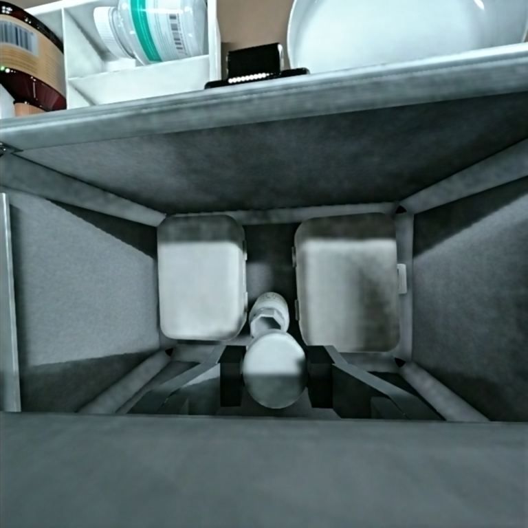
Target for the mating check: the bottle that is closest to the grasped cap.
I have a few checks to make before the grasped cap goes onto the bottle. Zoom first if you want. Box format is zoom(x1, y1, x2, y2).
zoom(210, 280, 350, 420)
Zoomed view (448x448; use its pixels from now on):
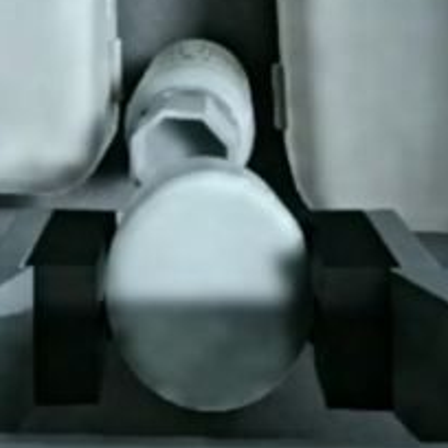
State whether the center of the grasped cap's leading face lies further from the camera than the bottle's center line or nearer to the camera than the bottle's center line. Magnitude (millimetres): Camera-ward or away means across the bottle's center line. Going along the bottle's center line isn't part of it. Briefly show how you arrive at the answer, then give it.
Leading end at (204, 251), bottle at (181, 162)
Gap along the axis ≈ 25.9 mm
Pushed straight on, it lands at (210, 176)
Its miss has a component of 8.9 px further from the camera
Scale that way ≈ 4.51 px/mm
Offset = 8.9 / 4.51 = 2.0 mm
=> further, 2.0 mm
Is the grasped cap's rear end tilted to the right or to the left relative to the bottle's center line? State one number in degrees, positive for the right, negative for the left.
3
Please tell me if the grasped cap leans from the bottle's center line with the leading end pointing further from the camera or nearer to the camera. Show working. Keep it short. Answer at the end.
If it were straight, the grasped cap would be seen about 33° from end-on
It's seen about 17° from end-on
Its rear end leans 33 - 17 = 16° nearer to the camera, so its leading end points further from the camera
=> further
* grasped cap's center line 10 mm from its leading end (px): (208, 275)
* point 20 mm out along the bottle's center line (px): (171, 213)
